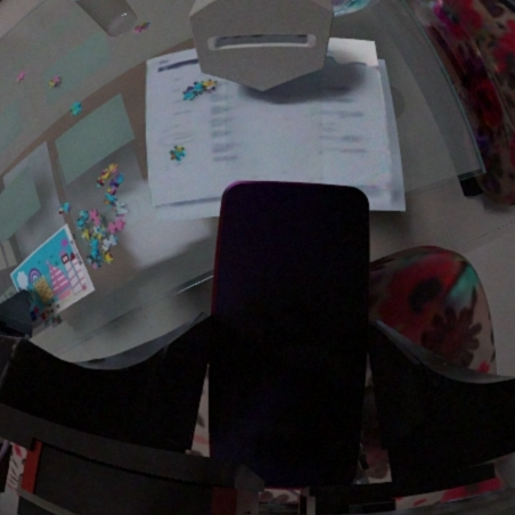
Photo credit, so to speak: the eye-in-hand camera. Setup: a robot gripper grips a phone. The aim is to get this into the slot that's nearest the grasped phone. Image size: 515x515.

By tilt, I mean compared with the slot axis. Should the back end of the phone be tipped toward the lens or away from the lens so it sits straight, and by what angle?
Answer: Toward the lens, 3.5°

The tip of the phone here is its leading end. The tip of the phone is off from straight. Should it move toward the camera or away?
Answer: away

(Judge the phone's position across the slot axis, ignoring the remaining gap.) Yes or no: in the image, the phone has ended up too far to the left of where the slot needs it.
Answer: No

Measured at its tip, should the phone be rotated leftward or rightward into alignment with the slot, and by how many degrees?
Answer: Leftward, 5.0°

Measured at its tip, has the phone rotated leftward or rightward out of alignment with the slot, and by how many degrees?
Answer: Rightward, 5.0°

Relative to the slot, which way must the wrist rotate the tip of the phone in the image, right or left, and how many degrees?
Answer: Left, 5.0 degrees

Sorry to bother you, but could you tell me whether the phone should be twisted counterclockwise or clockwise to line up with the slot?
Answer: Clockwise

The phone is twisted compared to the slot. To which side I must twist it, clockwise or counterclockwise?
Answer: Clockwise

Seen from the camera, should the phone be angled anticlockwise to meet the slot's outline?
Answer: No

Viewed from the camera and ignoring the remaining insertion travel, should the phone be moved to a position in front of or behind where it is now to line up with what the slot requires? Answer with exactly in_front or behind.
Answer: behind

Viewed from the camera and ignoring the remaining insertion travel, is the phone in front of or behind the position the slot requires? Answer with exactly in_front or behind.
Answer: in_front
